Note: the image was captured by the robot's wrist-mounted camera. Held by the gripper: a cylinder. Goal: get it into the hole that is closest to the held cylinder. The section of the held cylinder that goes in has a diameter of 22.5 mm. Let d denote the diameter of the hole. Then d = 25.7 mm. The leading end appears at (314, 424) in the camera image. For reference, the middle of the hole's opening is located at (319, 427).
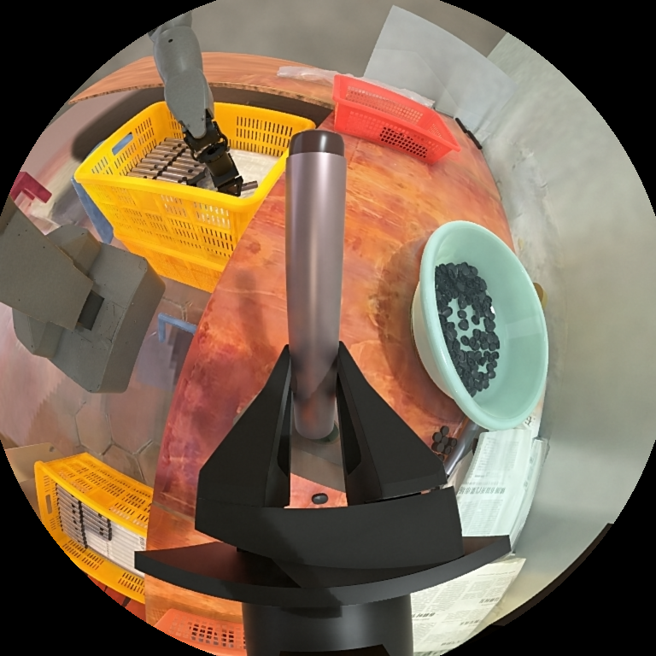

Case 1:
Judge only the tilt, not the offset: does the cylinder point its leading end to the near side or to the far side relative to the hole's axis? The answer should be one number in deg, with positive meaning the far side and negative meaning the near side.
13

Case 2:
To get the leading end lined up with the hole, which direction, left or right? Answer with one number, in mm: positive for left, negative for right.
-3.4

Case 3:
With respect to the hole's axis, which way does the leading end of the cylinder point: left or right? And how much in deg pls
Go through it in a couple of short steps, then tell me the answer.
Leading end at (314, 424)
50 mm back along its center line: (313, 353)
If it were straight, that would be at (344, 351)
The difference has a component of 26.3 px left
At about 2.07 px/mm, that's 26.3 / 2.07 = 12.7 mm
Its tail end leans asin(12.7 / 50) = 15° that way, so its leading end points right
Answer: right, 15°

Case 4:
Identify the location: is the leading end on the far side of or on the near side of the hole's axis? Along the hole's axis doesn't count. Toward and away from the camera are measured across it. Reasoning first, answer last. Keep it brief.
Leading end at (314, 424), hole at (319, 427)
Gap along the axis ≈ 6.1 mm
Pushed straight in, it lands at (311, 431)
Its miss has a component of 6.9 px to the near side
Scale that way ≈ 1.02 px/mm
Offset = 6.9 / 1.02 = 6.8 mm
Answer: near side

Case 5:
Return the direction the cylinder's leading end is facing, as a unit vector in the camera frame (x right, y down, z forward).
[-0.03, 0.89, 0.45]

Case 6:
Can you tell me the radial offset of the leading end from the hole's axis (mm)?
7.5 mm
